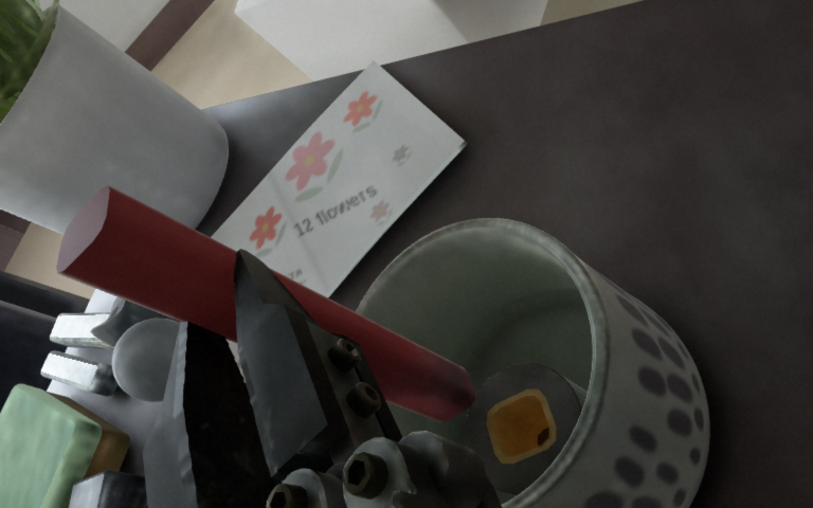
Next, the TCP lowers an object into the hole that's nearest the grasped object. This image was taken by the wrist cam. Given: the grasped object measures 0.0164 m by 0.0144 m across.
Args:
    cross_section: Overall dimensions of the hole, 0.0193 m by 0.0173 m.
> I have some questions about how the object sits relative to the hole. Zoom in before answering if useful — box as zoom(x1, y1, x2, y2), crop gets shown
zoom(330, 238, 600, 508)
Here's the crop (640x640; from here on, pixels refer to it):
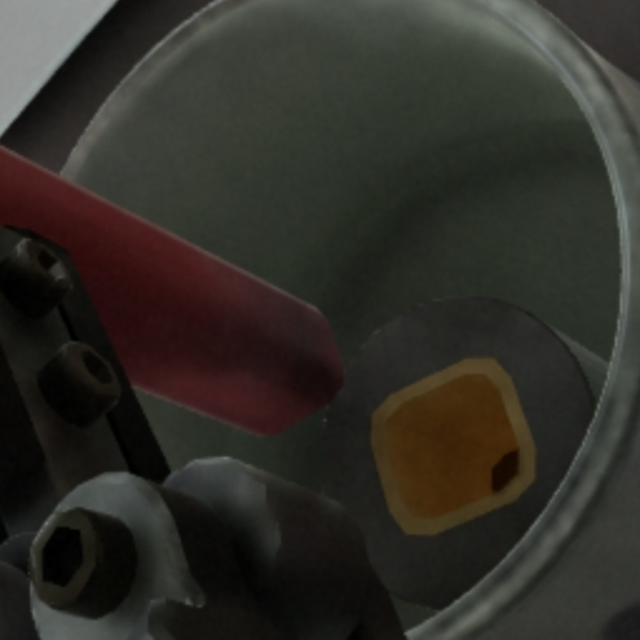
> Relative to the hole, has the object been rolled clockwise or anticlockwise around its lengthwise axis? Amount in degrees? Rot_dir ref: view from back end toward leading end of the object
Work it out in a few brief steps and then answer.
Across its leading end, its midline runs from (241, 400) to (335, 341)
Matched to the hole, that would run from (240, 395) to (336, 346)
So it's rolled about 5° anticlockwise
So: Anticlockwise, 5°
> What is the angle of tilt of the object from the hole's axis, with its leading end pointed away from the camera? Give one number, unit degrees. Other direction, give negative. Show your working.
Leading end at (287, 371)
30 mm back along its center line: (146, 307)
If it were straight, that would be at (152, 308)
The difference has a component of 5.5 px further from the camera
At about 6.1 px/mm, that's 5.5 / 6.1 = 0.9 mm
Its back end leans asin(0.9 / 30) = 2° that way, so its leading end points nearer to the camera
So: -2
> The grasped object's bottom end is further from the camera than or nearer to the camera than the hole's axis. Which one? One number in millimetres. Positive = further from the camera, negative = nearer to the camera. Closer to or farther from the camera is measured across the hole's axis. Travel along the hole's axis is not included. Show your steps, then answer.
Leading end at (287, 371), hole at (449, 445)
Gap along the axis ≈ 24.6 mm
Pushed straight in, it lands at (379, 413)
Its miss has a component of 77.1 px further from the camera
Scale that way ≈ 6.12 px/mm
Offset = 77.1 / 6.12 = 12.6 mm
So: 12.6
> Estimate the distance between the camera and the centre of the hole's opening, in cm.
21.5 cm
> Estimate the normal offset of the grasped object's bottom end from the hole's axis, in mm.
12.6 mm
